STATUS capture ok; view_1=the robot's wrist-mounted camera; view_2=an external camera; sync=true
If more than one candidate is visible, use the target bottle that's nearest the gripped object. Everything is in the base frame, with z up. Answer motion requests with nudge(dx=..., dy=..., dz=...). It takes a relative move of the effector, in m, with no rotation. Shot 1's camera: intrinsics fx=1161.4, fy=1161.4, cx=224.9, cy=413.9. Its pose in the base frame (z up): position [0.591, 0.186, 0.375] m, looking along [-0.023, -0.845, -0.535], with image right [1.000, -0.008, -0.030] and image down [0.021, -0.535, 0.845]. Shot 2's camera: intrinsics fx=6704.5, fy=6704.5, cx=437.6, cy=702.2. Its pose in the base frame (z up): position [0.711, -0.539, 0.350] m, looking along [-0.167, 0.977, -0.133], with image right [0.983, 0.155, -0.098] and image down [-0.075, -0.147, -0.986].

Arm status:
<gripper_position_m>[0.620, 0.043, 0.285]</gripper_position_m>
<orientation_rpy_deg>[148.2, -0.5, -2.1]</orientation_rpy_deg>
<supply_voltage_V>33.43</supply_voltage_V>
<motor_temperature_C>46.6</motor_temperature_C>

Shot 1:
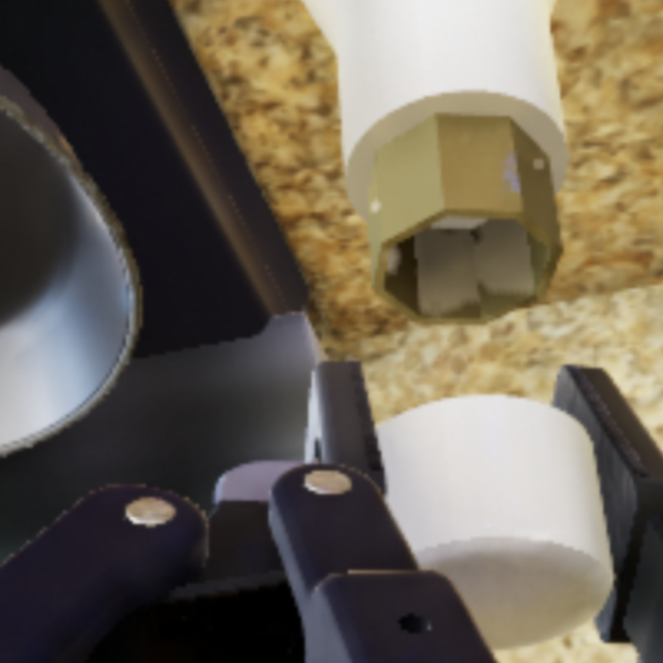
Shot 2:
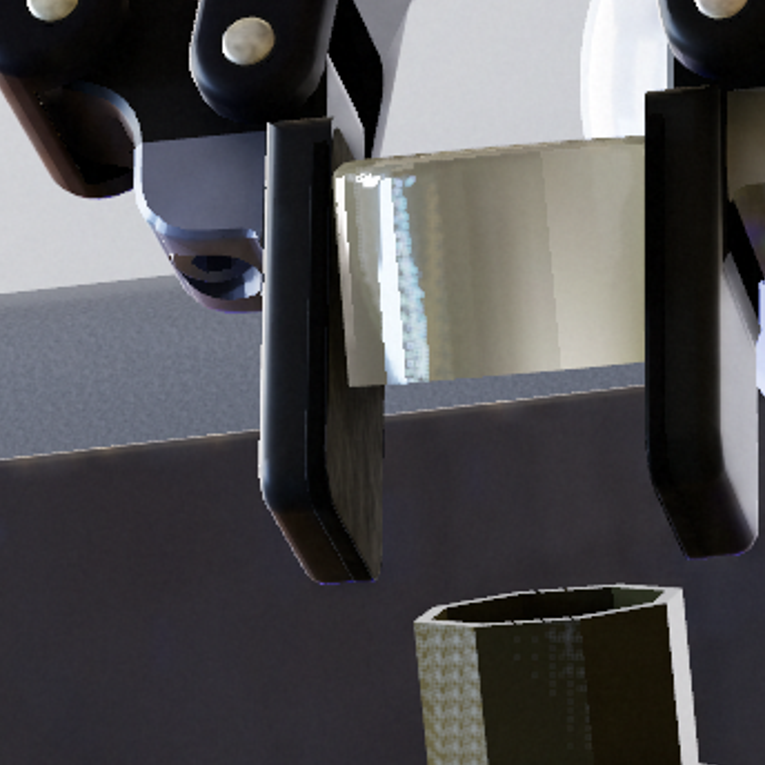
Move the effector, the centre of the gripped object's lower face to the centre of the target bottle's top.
nudge(dx=-0.001, dy=0.012, dz=-0.023)
